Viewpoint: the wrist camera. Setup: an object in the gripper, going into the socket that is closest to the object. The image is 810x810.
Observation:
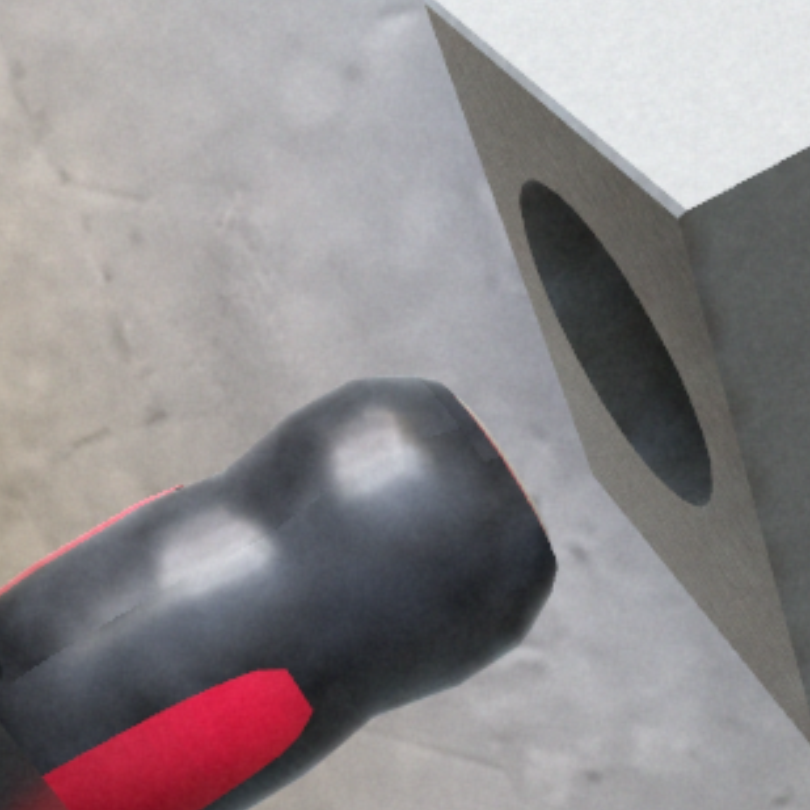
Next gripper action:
Swing the object's rear end 3.9° up in the image, pivoting on its leading end. Move the object 5.8 mm up in the image and 3.2 mm closer to the camera. Then push it straight in.
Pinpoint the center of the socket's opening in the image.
(611, 345)
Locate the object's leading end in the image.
(502, 470)
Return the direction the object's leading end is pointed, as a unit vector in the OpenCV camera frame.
[0.84, -0.52, -0.12]
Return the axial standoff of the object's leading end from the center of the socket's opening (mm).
13.7 mm
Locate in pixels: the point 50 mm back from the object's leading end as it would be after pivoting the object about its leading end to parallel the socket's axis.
(51, 700)
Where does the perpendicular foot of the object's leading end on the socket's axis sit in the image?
(477, 414)
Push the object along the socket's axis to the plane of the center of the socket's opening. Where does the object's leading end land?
(634, 402)
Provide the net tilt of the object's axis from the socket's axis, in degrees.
4.2°
